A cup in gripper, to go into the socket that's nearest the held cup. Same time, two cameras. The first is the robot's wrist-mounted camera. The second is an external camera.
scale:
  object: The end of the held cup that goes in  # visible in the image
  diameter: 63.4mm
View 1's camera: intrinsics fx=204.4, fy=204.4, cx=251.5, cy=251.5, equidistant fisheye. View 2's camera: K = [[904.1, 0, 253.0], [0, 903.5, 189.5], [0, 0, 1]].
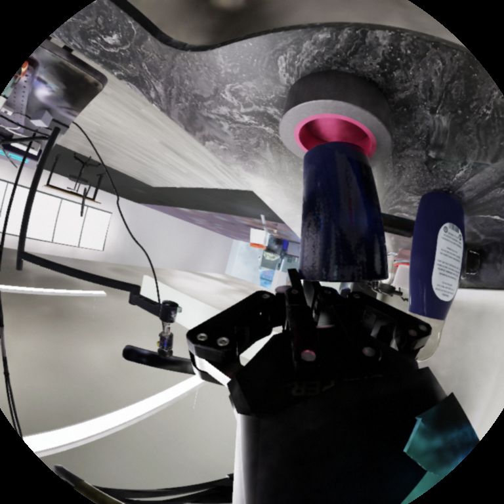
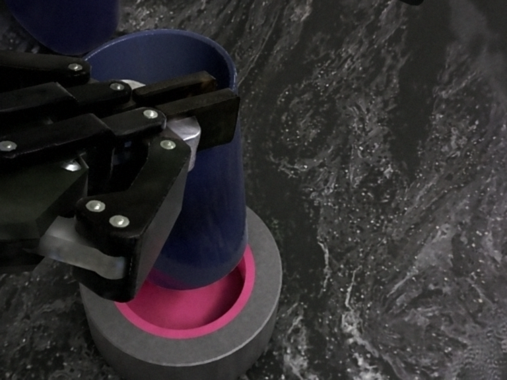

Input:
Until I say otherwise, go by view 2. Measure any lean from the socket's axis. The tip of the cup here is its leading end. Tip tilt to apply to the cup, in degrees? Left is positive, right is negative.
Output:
+9.0°
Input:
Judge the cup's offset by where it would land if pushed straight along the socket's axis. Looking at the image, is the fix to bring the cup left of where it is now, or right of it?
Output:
The fix is to bring it left.
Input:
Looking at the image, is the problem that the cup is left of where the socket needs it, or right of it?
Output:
It's right of it.
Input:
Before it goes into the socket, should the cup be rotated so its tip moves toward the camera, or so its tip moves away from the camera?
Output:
It should be rotated so its tip moves away from the camera.
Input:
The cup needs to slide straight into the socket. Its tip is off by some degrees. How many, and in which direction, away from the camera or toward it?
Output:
10.8 degrees, toward the camera.
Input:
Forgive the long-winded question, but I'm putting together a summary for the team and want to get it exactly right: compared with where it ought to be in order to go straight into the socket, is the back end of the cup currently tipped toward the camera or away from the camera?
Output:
Away
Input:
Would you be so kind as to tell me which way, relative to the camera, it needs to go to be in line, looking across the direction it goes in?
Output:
Toward the camera
